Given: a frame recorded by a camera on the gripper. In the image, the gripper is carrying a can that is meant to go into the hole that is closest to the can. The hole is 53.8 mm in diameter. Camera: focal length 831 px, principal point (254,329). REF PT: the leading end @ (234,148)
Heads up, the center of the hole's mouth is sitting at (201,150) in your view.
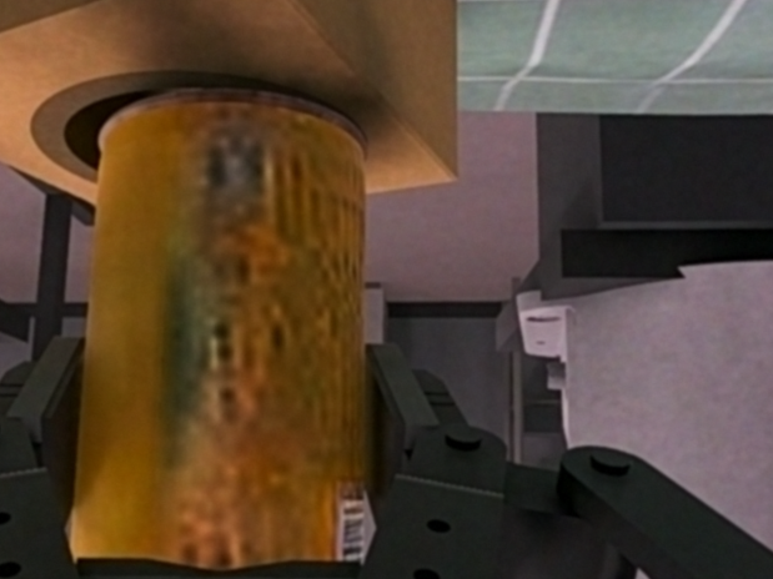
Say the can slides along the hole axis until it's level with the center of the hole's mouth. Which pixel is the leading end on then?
(234,134)
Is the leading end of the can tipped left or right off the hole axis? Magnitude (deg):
Left, 0.4°
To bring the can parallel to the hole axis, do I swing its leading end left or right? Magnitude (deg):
Right, 0.4°
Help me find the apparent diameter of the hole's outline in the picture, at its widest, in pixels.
272 px
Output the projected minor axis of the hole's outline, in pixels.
106 px
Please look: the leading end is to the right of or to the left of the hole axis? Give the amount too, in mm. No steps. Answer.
Right, 6.4 mm
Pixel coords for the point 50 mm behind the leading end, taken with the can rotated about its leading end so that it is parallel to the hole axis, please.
(221,413)
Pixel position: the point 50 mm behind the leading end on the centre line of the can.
(223,413)
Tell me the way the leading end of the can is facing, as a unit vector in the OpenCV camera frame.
[0.03, -0.98, 0.18]
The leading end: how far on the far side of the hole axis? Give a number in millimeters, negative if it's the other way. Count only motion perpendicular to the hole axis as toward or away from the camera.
-9.3
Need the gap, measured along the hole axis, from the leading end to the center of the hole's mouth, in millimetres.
2.9 mm
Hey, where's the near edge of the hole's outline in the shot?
(201,89)
